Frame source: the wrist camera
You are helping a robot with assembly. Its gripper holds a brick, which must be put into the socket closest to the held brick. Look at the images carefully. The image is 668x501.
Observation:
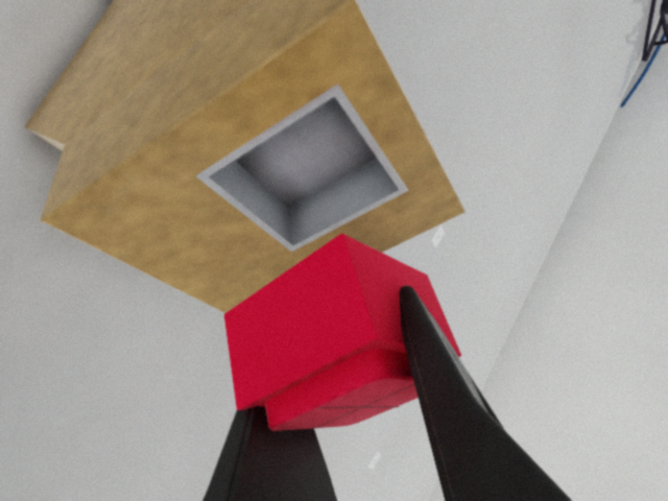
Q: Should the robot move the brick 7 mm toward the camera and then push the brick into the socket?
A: Not yet. Tilt the brick's tail end 4 deg left and 6 deg toward the camera, pivoting on its leading end. Twist it 10 deg clockwise, as seen from its tail end. Then make that move, and slide it straight in.
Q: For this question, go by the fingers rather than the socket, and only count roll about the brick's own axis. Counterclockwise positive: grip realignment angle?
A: -10°
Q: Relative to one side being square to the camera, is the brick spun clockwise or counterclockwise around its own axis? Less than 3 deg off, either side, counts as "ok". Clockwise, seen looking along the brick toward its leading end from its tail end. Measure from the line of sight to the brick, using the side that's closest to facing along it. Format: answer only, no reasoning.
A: counterclockwise
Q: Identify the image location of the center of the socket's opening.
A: (310, 183)
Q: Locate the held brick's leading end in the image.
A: (330, 293)
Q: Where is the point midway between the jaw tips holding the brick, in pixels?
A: (349, 339)
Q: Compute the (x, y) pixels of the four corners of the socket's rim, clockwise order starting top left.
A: (208, 176), (334, 96), (399, 189), (293, 245)
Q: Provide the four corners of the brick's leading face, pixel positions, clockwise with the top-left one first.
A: (223, 314), (341, 232), (427, 274), (323, 333)
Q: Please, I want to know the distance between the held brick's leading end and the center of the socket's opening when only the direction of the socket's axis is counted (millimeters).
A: 26 mm
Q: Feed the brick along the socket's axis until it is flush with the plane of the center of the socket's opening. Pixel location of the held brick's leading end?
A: (312, 205)
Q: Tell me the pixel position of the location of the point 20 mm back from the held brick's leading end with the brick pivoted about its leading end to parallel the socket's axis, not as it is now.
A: (349, 384)
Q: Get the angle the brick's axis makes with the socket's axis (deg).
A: 7 deg
